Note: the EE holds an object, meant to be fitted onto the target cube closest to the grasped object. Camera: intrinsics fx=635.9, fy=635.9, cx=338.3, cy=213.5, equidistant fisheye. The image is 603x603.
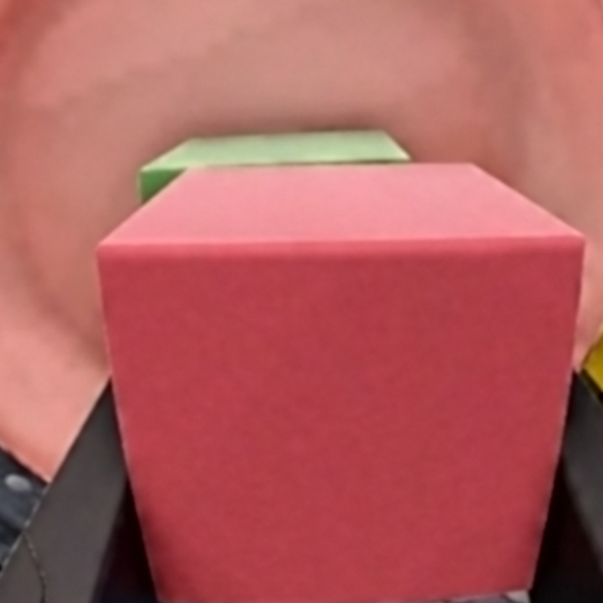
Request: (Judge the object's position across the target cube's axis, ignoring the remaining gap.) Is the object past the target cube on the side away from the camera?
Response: No
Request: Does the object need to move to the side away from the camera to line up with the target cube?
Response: Yes
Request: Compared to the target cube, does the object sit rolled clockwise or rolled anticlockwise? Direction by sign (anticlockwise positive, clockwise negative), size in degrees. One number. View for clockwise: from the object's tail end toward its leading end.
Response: -1.5
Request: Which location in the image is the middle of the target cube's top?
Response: [279, 296]
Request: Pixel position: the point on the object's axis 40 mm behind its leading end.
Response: [342, 416]
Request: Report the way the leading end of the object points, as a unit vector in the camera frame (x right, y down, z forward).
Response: [-0.04, -0.23, 0.97]
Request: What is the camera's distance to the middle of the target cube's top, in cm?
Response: 11.8 cm
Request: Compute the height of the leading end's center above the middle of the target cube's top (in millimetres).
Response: 3.2 mm
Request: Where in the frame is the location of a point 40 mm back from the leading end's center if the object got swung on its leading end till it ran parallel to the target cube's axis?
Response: [339, 418]
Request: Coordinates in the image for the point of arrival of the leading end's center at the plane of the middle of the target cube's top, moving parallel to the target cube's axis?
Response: [332, 295]
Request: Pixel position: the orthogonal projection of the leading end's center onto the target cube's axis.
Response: [278, 302]
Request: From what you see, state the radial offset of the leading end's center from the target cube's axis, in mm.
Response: 9.8 mm
